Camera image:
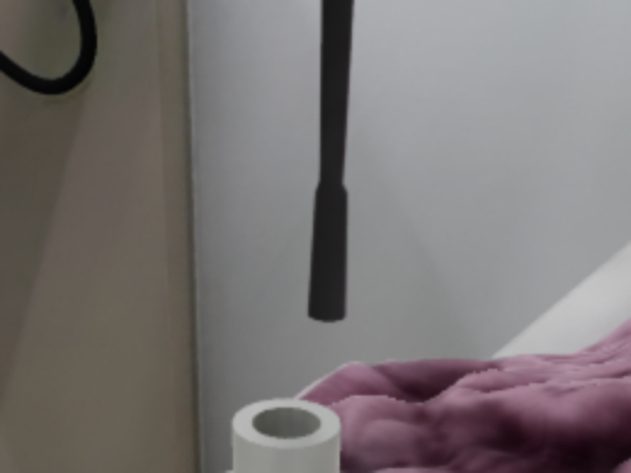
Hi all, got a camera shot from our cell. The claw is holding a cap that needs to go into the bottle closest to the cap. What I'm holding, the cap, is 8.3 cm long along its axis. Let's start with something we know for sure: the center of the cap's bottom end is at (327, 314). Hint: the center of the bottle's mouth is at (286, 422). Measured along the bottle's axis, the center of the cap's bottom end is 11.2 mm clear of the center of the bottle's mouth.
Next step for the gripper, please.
Shift the cap 4 mm left and 1 mm toward the camera. Then slide it straight in.
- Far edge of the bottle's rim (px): (287, 407)
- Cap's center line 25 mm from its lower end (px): (336, 44)
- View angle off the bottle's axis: 63°
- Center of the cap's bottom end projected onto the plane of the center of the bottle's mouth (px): (324, 417)
